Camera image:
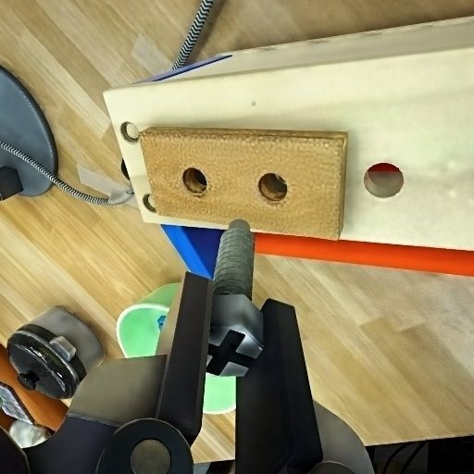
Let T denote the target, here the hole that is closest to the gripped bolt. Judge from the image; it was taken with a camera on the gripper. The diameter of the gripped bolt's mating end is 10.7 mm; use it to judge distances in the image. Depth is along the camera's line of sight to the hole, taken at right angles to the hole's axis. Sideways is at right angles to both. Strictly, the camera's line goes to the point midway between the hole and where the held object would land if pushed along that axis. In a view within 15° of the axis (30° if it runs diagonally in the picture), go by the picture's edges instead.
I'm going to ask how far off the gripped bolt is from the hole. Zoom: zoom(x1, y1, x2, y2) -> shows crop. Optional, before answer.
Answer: zoom(130, 130, 360, 360)
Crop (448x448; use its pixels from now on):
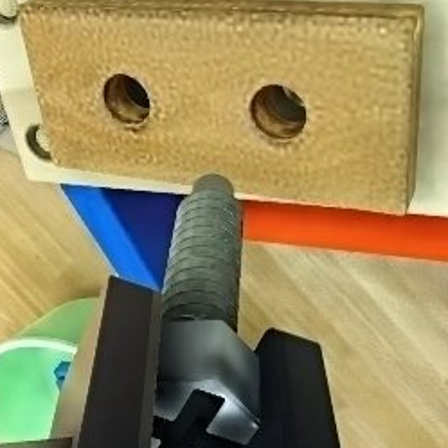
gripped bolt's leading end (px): (213, 190)
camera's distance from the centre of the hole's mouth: 15.4 cm
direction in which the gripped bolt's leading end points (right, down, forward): [0.07, -0.57, 0.82]
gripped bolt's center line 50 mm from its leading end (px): (184, 427)
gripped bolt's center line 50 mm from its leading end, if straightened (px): (42, 392)
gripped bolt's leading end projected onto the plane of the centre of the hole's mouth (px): (279, 112)

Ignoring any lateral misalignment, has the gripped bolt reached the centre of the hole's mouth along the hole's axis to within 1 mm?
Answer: no

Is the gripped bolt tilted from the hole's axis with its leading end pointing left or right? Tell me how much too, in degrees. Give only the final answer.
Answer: left, 18 degrees

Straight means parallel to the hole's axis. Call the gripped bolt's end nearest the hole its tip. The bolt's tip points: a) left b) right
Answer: a
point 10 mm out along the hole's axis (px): (260, 134)
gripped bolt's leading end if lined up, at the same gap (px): (211, 191)
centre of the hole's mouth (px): (277, 113)

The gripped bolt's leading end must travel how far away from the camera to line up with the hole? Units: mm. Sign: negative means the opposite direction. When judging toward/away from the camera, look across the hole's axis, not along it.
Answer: +0.5
